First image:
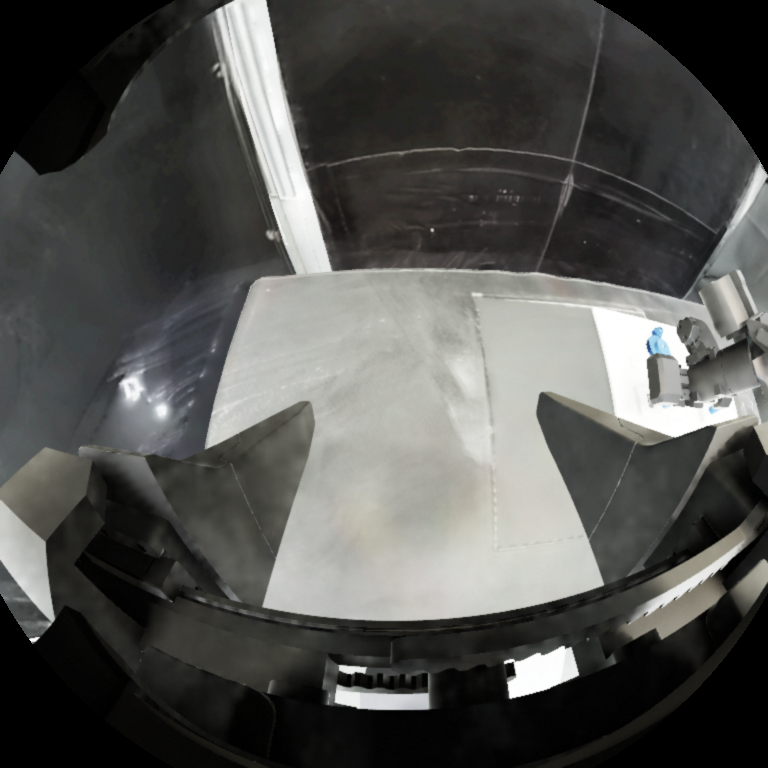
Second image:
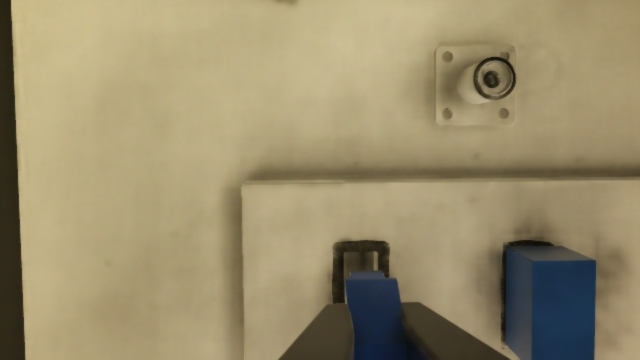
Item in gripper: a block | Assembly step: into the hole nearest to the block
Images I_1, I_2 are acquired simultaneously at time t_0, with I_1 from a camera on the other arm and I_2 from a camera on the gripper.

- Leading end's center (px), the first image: (653, 400)
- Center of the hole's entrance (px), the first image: (650, 400)
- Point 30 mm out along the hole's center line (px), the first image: (661, 393)
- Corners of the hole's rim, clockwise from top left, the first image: (647, 395), (650, 395), (652, 406), (649, 406)
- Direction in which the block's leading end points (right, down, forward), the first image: [0.09, 0.37, 0.92]
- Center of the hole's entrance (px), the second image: (361, 296)
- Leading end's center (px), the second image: (366, 315)
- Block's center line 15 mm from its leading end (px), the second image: (373, 345)
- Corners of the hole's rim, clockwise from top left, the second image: (343, 251), (378, 251), (379, 341), (343, 342)
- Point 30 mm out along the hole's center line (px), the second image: (374, 343)
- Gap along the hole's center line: 8 mm
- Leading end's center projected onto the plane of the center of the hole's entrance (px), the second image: (363, 305)
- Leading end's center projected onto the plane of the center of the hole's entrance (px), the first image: (650, 402)

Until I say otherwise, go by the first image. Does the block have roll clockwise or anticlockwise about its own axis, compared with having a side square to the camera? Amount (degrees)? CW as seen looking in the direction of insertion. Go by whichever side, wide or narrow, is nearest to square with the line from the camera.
Hard to tell from this view: probably between 43 degrees clockwise and 8 degrees clockwise. I'd look again from closer, or from another side.

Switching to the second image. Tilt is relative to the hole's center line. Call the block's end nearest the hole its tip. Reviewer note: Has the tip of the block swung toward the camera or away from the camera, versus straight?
The tip has swung 3° toward the camera.

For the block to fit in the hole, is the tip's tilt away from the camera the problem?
No
